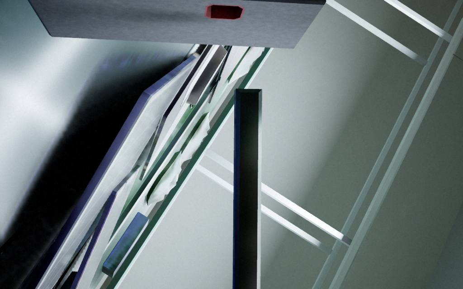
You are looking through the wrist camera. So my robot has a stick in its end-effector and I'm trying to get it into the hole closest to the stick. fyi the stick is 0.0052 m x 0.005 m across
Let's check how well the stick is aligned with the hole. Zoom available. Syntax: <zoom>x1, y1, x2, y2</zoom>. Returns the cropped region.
<zoom>70, 0, 350, 280</zoom>
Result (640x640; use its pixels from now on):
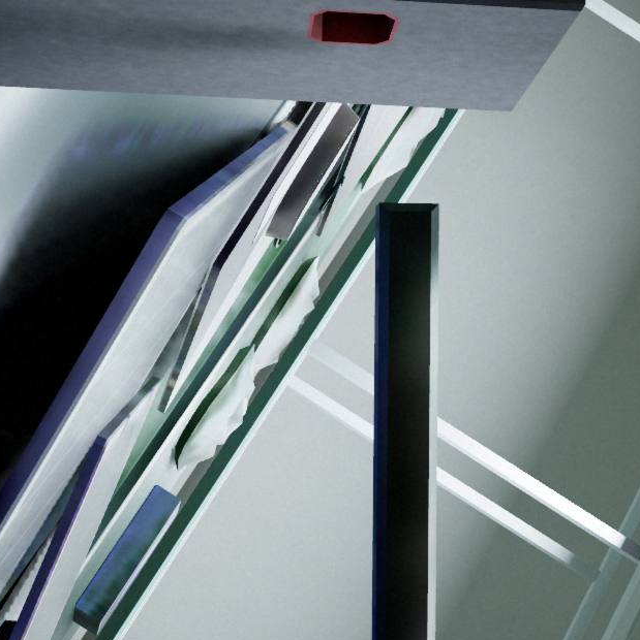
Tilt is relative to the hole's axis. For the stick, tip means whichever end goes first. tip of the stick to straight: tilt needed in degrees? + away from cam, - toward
+9°
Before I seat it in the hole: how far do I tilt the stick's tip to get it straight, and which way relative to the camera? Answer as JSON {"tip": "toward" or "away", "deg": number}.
{"tip": "away", "deg": 9}
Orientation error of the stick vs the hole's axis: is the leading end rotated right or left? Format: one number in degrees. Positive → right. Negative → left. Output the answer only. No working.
0
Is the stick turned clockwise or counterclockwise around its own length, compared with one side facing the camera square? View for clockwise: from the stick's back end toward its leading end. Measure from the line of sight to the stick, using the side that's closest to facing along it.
Clockwise
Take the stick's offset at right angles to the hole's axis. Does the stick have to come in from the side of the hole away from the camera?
Yes
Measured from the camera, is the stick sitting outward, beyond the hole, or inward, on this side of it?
Outward
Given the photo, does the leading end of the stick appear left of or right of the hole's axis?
Right
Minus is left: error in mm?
5.0 mm
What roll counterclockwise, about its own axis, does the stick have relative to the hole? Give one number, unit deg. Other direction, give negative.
1
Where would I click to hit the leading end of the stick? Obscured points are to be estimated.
(407, 205)
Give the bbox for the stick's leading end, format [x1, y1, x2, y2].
[374, 201, 440, 208]
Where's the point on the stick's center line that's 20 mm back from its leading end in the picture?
(404, 431)
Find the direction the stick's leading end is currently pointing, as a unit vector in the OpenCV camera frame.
[0.01, -1.00, 0.00]
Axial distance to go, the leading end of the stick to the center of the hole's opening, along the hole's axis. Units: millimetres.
14.7 mm
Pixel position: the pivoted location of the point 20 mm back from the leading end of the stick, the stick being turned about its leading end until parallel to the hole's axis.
(405, 432)
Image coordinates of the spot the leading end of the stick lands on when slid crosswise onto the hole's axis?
(349, 192)
